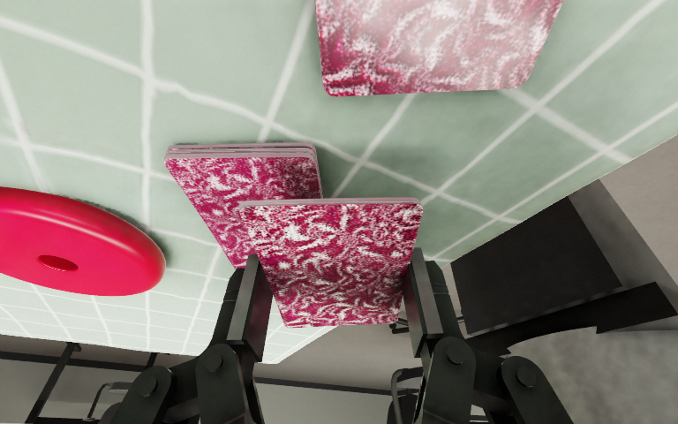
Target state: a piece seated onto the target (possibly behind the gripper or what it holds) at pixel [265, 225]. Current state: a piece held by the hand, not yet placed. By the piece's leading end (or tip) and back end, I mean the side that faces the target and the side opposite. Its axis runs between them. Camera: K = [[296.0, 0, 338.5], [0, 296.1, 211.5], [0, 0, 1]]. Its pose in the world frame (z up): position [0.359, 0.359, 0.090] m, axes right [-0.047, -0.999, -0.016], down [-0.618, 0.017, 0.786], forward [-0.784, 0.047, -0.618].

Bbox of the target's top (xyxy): [157, 153, 332, 269]
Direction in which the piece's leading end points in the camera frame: [0.00, -0.72, 0.70]
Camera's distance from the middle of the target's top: 14.7 cm
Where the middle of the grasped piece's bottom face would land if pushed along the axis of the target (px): (337, 223)
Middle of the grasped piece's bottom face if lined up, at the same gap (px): (255, 275)
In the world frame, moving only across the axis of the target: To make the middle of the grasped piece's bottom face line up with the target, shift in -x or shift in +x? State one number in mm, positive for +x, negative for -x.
-1.3
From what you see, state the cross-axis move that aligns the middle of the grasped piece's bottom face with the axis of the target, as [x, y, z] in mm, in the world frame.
[-1.3, 34.6, 0.0]
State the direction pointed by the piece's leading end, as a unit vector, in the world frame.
[-0.11, 0.02, -0.99]
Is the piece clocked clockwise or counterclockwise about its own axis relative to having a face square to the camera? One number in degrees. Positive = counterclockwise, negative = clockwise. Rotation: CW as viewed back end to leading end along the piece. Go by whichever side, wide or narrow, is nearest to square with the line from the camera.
3
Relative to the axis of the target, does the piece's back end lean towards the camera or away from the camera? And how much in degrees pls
Towards, 6 deg
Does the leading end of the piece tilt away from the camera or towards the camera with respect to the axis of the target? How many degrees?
Away, 6 deg
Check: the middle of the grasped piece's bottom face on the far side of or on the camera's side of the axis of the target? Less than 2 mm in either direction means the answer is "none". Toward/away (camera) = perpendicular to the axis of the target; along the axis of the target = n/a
Camera's side
